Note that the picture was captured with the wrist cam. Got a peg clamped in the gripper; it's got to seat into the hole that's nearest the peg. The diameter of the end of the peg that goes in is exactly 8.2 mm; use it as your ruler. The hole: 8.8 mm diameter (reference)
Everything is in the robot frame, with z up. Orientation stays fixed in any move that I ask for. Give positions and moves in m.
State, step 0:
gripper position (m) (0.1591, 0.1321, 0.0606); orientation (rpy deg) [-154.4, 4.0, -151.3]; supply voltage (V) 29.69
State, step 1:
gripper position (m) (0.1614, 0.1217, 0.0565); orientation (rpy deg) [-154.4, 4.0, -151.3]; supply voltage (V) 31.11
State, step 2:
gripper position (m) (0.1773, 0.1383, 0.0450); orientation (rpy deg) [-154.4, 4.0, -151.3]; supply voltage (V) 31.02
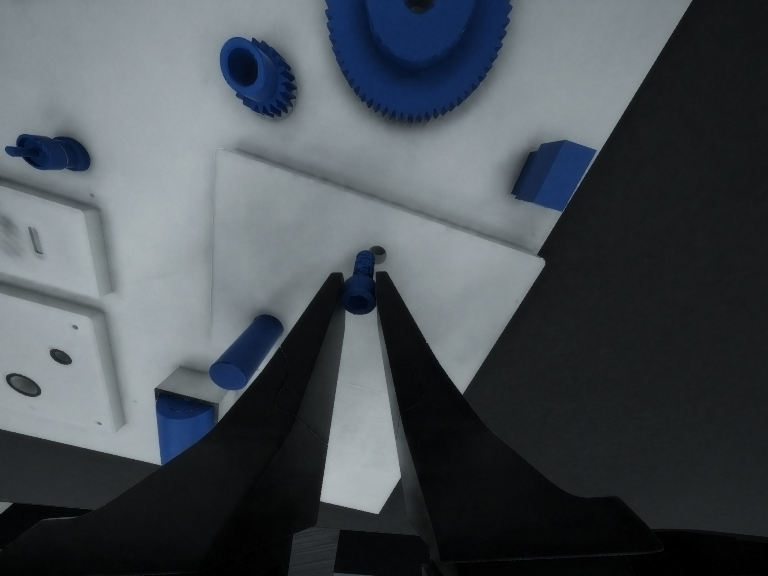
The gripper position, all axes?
(0.1773, 0.1383, 0.0450)
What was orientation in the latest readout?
[-154.4, 4.0, -151.3]
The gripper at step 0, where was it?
(0.1591, 0.1321, 0.0606)
